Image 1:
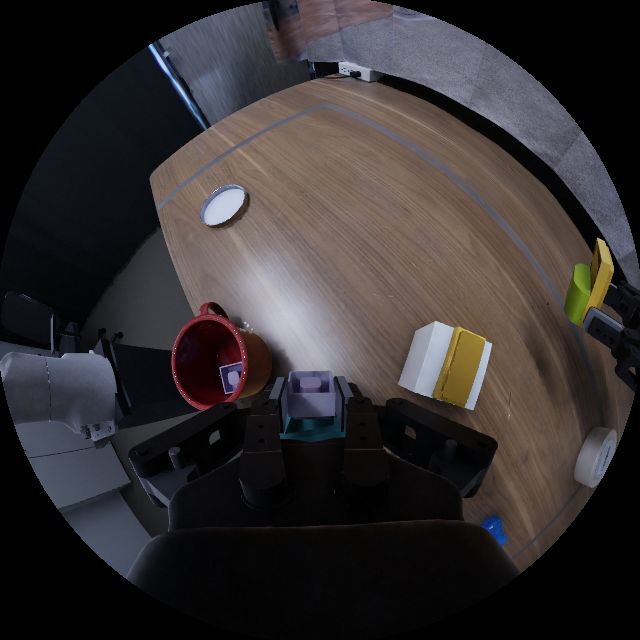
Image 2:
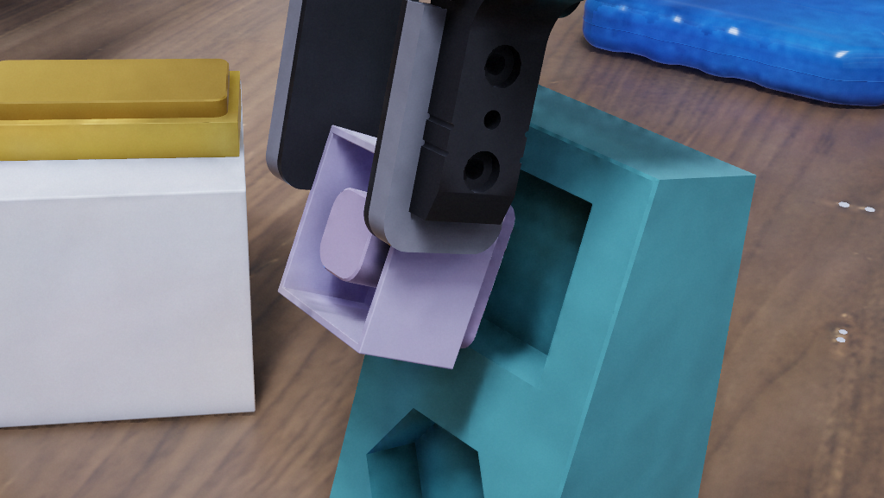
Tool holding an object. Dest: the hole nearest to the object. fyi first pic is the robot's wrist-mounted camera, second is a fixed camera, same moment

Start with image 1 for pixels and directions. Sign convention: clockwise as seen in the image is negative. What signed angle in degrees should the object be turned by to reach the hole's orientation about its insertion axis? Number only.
-5

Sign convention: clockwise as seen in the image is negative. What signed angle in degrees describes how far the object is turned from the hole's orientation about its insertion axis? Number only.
5

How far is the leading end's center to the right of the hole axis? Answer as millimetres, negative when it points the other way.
+2.4

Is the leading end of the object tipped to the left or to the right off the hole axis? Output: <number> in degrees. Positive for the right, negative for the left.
-13

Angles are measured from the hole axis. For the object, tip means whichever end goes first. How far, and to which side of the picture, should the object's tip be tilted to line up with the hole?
13° to the right

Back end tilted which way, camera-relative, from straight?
Toward the camera.

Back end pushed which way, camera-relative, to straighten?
Away from the camera.
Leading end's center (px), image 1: (311, 408)
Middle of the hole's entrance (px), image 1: (311, 417)
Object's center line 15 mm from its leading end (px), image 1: (311, 392)
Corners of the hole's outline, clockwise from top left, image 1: (293, 410), (334, 402), (334, 425), (284, 433)
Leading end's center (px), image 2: (455, 259)
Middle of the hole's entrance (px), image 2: (491, 258)
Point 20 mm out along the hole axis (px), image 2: (415, 267)
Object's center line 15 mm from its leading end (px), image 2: (387, 243)
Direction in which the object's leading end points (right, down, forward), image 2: [0.79, 0.19, 0.58]
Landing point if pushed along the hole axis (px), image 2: (481, 256)
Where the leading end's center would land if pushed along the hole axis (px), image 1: (314, 416)

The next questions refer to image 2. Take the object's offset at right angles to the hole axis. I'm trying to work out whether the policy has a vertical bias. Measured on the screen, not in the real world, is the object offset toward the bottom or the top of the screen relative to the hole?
Top

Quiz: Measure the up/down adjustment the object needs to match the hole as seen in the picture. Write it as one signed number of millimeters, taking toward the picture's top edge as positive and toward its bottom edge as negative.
-0.6 mm
